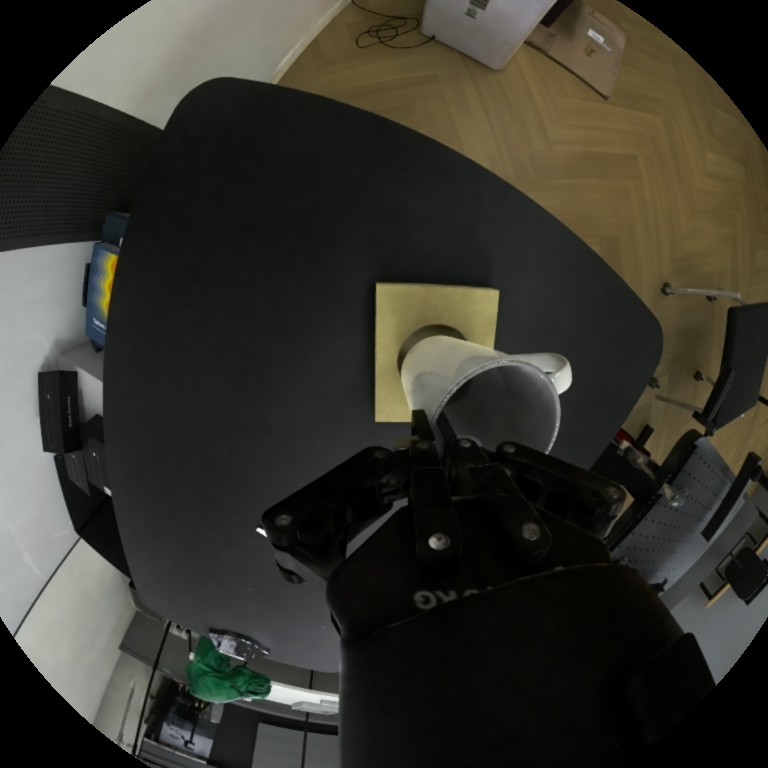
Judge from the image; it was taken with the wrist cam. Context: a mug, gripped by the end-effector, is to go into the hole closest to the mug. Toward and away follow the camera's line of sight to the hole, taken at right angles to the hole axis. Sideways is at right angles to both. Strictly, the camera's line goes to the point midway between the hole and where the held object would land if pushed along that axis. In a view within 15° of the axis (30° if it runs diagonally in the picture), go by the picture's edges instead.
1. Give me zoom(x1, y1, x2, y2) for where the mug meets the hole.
zoom(310, 300, 560, 550)
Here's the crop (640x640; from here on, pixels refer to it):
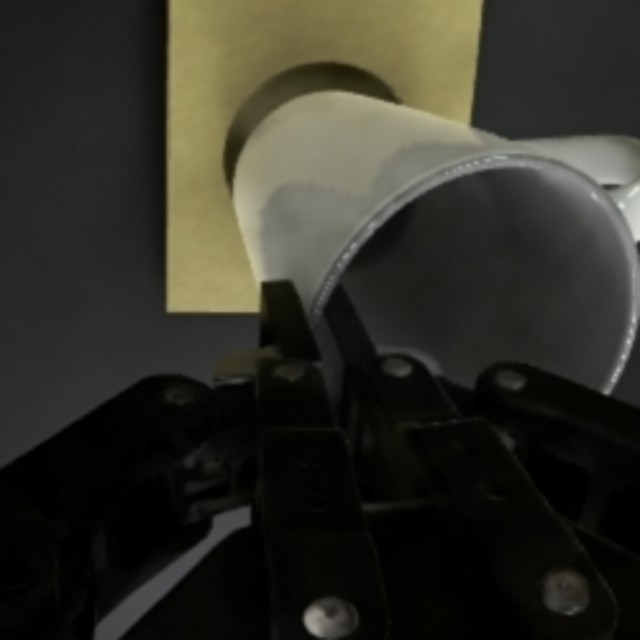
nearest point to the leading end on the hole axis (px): x=327, y=168
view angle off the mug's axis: 22°
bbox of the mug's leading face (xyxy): [232, 90, 415, 271]

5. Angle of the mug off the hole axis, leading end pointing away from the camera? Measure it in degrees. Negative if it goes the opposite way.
1
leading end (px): x=326, y=184

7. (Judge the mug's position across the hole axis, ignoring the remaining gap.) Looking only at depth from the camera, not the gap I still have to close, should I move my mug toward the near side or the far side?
Toward the near side.

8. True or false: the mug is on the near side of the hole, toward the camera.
False
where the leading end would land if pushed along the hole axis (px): x=322, y=175

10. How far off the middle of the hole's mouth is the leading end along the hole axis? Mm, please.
Unclear at this size: about 0 to 29 mm. A closer look would help.
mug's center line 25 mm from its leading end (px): x=347, y=205

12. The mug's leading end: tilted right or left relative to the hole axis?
left

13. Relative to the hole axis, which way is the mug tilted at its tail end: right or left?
right
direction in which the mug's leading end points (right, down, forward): [-0.11, -0.31, 0.95]
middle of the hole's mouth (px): x=322, y=159
